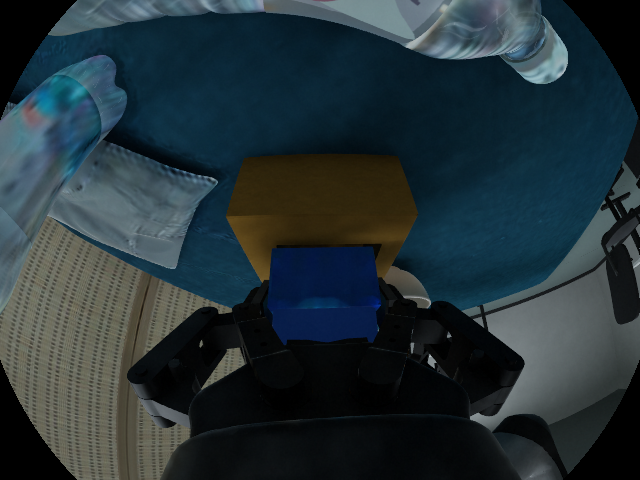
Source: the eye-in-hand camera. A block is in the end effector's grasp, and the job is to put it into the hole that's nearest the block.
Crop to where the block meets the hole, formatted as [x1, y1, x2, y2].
[220, 200, 430, 410]
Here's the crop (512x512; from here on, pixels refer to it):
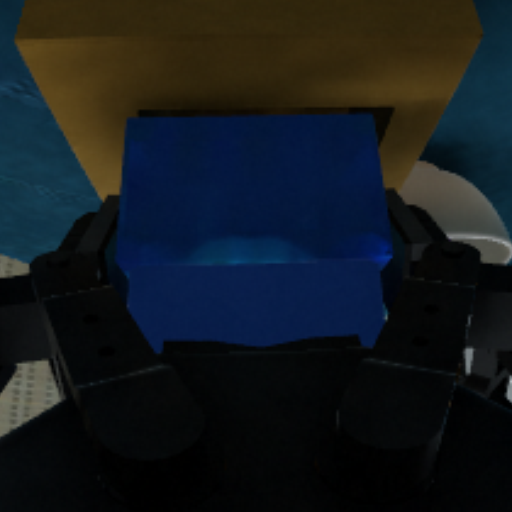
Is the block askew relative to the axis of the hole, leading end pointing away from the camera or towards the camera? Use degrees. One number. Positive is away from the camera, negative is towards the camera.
0
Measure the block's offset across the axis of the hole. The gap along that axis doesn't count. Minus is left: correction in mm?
4.5 mm
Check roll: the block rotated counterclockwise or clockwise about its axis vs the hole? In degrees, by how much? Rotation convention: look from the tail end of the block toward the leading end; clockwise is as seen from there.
Clockwise, 1 degree
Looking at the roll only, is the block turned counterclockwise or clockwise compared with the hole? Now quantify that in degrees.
Clockwise, 1 degree
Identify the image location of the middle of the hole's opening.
[264, 166]
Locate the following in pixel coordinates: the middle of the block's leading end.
[249, 170]
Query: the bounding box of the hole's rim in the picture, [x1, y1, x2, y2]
[136, 106, 396, 207]
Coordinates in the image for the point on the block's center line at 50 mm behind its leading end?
[254, 340]
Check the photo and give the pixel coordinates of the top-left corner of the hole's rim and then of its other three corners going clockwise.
[136, 109], [396, 106], [355, 204], [168, 207]
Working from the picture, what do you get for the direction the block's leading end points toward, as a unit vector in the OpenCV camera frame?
[-0.02, -0.84, 0.54]
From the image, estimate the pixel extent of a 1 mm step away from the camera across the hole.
1.4
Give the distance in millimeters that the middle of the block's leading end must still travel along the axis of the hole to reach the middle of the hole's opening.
3.0 mm
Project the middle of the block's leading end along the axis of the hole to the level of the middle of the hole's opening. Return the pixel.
[249, 161]
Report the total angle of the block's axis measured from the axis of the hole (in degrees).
1 degree
